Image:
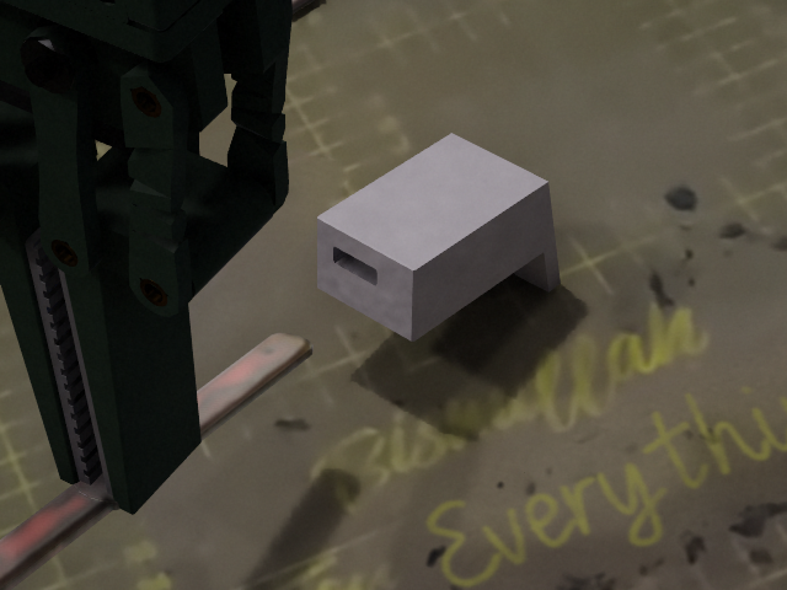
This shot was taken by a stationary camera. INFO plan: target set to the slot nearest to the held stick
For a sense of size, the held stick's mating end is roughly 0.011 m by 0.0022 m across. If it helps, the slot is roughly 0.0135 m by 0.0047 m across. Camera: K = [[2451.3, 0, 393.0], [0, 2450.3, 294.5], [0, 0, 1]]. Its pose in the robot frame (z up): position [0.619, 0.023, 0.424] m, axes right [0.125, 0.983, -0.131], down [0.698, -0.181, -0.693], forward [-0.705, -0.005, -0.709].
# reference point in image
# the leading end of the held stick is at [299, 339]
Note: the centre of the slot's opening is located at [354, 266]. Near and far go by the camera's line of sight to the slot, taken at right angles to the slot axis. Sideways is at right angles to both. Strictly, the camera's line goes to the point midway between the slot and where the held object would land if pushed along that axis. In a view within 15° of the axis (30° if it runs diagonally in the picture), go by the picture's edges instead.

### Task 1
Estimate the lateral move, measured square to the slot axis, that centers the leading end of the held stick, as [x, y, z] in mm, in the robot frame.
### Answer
[-3.3, -1.1, 6.6]
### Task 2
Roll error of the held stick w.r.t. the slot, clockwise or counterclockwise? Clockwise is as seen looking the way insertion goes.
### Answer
counterclockwise
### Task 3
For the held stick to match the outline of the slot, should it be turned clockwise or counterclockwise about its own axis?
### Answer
clockwise
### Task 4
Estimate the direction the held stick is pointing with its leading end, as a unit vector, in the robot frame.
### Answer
[-0.73, 0.62, -0.28]
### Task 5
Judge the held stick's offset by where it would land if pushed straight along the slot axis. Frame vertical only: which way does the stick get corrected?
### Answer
Toward the top
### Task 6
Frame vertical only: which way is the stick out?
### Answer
Toward the bottom
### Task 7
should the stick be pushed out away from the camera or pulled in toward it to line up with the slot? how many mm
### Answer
pulled in toward the camera, 2.8 mm
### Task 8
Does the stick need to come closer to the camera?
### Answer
Yes.
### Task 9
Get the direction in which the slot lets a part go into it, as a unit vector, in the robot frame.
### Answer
[-0.65, 0.73, -0.20]
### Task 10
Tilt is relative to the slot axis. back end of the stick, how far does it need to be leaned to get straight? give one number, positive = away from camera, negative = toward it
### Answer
+8.8°
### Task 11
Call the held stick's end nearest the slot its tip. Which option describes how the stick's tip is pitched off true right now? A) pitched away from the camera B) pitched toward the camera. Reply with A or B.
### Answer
A
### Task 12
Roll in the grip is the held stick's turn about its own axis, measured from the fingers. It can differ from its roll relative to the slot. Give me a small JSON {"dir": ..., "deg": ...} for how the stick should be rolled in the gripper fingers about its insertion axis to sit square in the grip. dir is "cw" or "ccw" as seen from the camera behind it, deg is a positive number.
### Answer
{"dir": "cw", "deg": 5.3}
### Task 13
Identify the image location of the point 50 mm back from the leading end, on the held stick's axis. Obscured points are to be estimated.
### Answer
[159, 446]
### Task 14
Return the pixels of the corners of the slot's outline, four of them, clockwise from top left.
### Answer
[333, 245], [377, 270], [377, 286], [333, 262]
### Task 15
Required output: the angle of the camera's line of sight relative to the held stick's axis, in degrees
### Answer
47.0 degrees
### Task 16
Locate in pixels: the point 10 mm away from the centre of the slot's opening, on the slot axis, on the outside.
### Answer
[324, 285]
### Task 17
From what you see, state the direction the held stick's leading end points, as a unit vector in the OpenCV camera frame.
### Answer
[0.55, -0.43, 0.71]
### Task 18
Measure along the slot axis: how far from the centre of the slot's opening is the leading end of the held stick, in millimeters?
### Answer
21.7 mm
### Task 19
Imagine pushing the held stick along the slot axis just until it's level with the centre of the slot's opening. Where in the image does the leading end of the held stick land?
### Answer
[365, 295]
